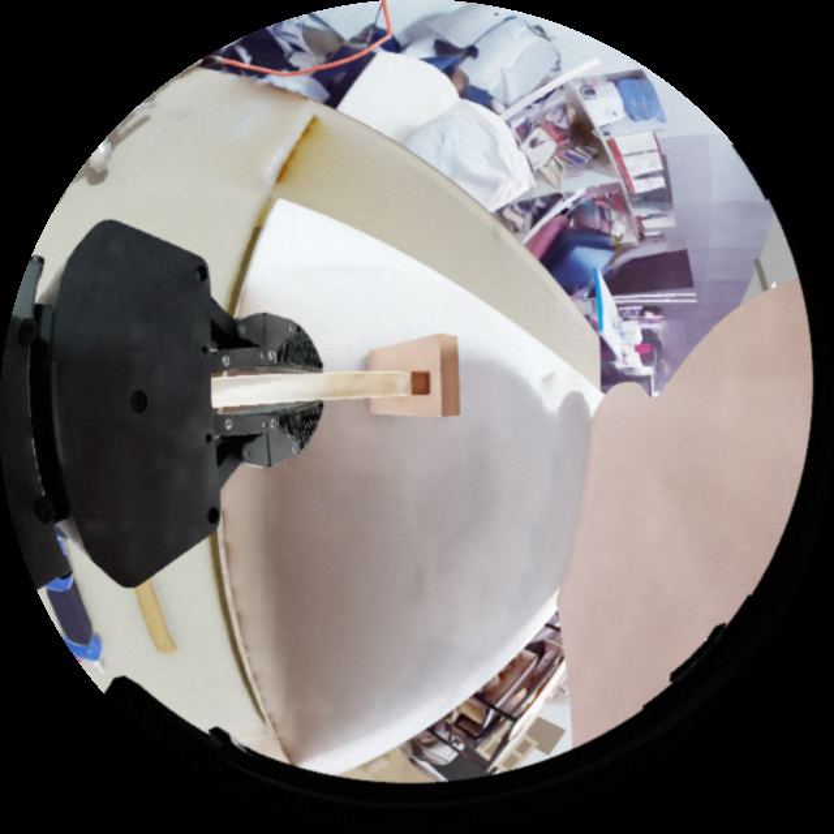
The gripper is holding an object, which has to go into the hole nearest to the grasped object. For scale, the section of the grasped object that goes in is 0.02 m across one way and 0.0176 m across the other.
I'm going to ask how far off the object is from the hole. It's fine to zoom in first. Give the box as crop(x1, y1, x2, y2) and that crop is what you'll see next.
crop(300, 310, 460, 470)
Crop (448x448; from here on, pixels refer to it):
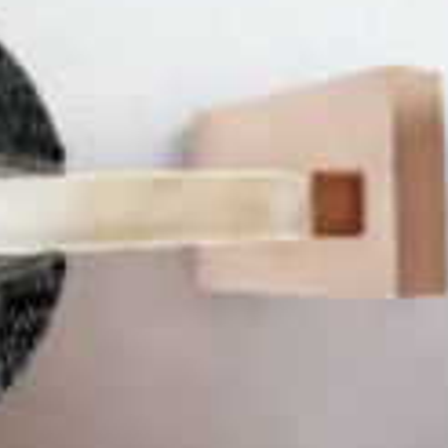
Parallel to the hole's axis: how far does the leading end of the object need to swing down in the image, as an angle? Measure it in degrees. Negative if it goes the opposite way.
+0.7
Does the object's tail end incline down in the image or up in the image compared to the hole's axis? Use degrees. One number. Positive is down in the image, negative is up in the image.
+0.7
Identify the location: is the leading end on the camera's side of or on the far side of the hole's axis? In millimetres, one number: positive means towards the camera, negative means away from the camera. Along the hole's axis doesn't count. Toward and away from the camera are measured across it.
-14.8
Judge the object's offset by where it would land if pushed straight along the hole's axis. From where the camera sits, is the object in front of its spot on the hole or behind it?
behind
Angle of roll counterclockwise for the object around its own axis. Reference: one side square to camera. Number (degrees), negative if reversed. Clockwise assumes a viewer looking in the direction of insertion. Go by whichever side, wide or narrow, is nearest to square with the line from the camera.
-4.5
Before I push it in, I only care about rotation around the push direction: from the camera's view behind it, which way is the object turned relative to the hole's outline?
Clockwise
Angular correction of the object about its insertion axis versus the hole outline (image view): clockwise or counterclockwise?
counterclockwise
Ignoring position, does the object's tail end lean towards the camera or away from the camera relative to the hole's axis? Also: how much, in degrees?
11.5 degrees away
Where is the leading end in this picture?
(288, 204)
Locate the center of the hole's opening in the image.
(336, 202)
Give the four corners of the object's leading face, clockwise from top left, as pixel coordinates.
(273, 172), (306, 175), (304, 239), (271, 231)
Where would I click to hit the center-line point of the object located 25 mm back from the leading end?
(206, 205)
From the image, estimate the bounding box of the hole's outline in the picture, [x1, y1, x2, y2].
[310, 165, 365, 238]
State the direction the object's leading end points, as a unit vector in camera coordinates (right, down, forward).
[0.86, -0.06, 0.51]
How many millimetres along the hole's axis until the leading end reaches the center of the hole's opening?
4.8 mm
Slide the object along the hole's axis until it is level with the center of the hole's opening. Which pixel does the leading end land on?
(301, 204)
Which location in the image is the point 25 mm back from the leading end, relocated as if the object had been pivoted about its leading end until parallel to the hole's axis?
(215, 204)
